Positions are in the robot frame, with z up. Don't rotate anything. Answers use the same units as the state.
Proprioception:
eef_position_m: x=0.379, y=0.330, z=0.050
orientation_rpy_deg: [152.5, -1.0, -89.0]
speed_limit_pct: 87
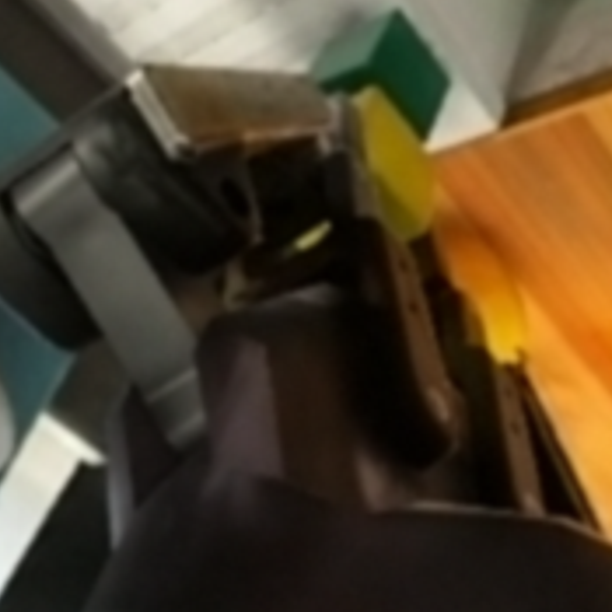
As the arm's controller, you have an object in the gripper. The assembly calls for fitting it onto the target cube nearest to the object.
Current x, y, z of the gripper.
x=0.379, y=0.330, z=0.050
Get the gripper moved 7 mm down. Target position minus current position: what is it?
x=0.000, y=0.000, z=-0.007
